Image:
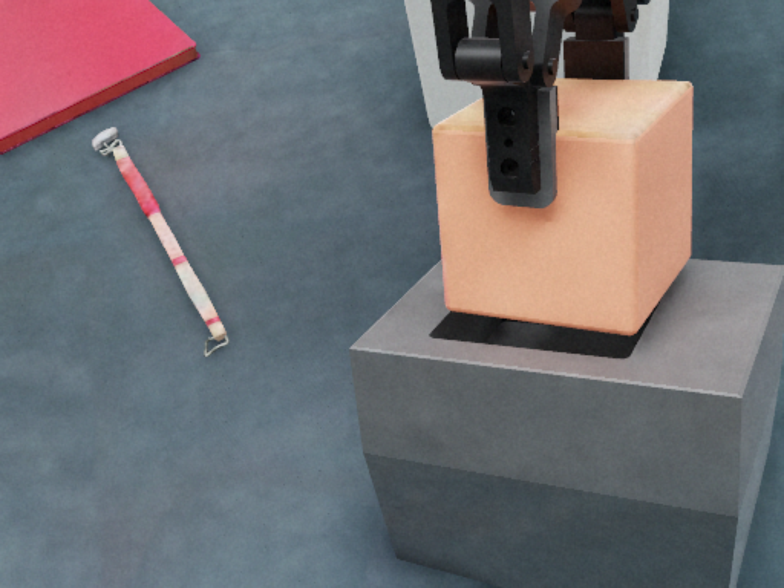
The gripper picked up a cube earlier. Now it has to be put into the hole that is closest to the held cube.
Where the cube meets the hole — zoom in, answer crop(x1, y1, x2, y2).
crop(344, 10, 784, 450)
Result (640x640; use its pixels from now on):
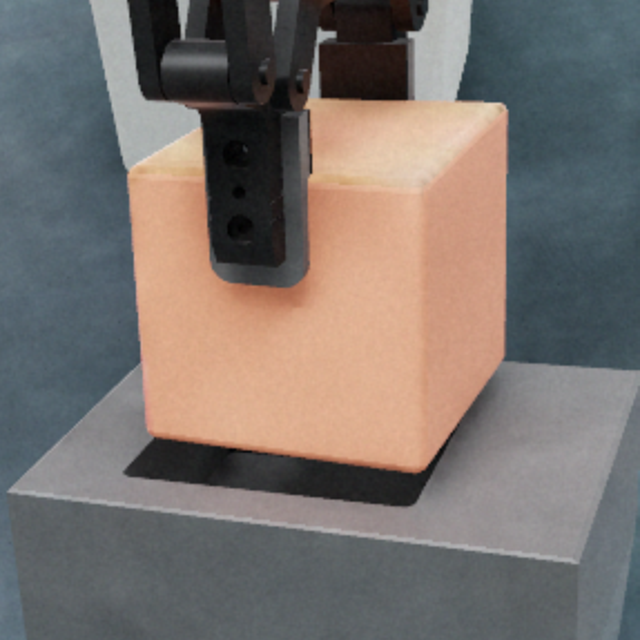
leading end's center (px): x=330, y=398
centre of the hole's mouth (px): x=307, y=426
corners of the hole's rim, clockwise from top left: x=224, y=361, x=482, y=381, x=412, y=509, x=119, y=475
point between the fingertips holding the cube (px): x=319, y=224
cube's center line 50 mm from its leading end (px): x=324, y=203
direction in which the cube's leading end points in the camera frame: [0.10, 0.91, 0.41]

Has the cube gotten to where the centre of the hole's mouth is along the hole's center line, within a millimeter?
no
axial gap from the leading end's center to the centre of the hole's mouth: 5.5 mm
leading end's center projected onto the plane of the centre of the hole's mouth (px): x=331, y=418

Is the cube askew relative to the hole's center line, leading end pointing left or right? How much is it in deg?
left, 1 degree

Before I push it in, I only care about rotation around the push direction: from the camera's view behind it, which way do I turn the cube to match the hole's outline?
Counterclockwise

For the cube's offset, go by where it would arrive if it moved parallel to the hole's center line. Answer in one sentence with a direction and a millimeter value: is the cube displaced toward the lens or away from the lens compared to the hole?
It is displaced 4.2 mm away from the lens.
